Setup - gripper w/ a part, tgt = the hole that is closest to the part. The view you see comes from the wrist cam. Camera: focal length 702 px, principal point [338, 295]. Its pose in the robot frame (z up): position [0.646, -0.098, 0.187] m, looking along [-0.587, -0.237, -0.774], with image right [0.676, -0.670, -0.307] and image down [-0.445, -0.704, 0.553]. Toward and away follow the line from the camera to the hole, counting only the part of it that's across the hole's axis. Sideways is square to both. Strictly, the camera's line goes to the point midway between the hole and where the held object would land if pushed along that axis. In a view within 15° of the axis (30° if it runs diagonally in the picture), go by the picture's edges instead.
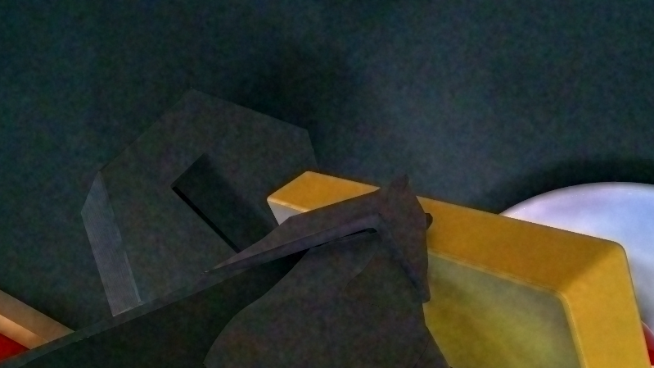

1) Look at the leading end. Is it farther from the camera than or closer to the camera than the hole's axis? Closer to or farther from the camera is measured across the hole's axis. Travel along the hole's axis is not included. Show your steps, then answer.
Leading end at [310, 234], hole at [229, 210]
Gap along the axis ≈ 27.3 mm
Pushed straight in, it lands at [268, 253]
Its miss has a component of 12.8 px farther from the camera
Scale that way ≈ 3.87 px/mm
Offset = 12.8 / 3.87 = 3.3 mm
Final answer: farther

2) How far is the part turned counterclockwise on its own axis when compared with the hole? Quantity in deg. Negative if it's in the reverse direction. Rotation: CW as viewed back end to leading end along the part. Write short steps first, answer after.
Across its leading end, its midline runs from [290, 249] to [330, 221]
Matched to the hole, that would run from [292, 252] to [328, 217]
So it's rolled about 11° clockwise
Final answer: -11

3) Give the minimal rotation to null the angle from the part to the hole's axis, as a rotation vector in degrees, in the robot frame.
[-10, 8, 17]

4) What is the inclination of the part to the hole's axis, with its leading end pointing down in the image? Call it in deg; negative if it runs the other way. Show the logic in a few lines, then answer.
Leading end at [310, 234]
50 mm back along its center line: [470, 295]
If it were straight, that would be at [439, 178]
The difference has a component of 119.6 px down in the image
At about 6.63 px/mm, that's 119.6 / 6.63 = 18.0 mm
Its back end leans asin(18.0 / 50) = 21° that way, so its leading end points up in the image
Final answer: -21

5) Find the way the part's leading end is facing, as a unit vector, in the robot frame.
[-0.72, 0.34, -0.61]
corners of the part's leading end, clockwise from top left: [263, 196], [306, 169], [352, 269], [314, 296]
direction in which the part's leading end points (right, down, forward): [-0.52, -0.26, 0.81]
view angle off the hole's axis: 20 deg
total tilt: 21 deg
